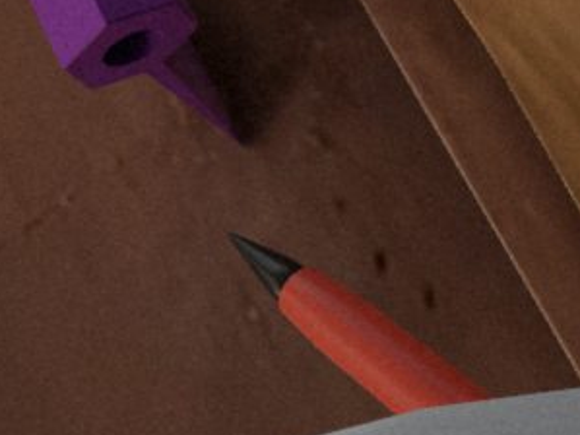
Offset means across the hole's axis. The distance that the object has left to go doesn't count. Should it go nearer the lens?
Yes
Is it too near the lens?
No
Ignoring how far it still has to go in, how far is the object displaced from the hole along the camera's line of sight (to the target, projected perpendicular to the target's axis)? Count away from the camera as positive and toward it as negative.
+1.5 mm
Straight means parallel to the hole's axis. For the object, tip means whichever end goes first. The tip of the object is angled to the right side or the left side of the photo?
It is angled to the left side.
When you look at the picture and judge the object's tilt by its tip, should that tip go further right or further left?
The tip should go further right.
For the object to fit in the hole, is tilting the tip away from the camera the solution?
No
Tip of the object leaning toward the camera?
No
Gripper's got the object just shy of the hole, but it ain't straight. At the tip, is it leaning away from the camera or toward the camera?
Away
